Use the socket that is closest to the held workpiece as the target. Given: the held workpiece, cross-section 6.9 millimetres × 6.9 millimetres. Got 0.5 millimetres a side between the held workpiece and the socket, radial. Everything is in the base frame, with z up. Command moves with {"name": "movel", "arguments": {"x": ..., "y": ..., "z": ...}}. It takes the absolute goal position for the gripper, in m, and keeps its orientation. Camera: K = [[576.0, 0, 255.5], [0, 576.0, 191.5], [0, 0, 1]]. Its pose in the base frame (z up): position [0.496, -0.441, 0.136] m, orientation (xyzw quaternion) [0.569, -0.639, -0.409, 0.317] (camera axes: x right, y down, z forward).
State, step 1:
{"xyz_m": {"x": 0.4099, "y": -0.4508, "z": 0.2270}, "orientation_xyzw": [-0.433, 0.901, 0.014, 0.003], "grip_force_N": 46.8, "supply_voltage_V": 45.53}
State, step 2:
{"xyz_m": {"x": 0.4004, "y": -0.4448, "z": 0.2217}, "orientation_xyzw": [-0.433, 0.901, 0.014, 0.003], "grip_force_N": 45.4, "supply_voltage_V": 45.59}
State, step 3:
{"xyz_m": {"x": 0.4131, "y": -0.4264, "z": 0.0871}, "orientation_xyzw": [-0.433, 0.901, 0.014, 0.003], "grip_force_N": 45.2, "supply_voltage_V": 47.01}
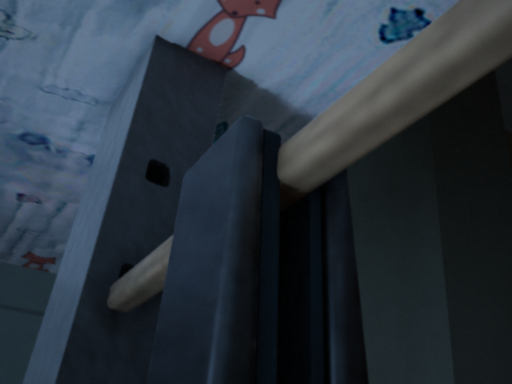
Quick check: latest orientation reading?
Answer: [-0.433, 0.901, 0.014, 0.003]

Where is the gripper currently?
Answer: {"x": 0.4131, "y": -0.4264, "z": 0.0871}

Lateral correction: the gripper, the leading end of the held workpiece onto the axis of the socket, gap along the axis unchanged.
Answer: {"name": "movel", "arguments": {"x": 0.4110, "y": -0.4289, "z": 0.0801}}
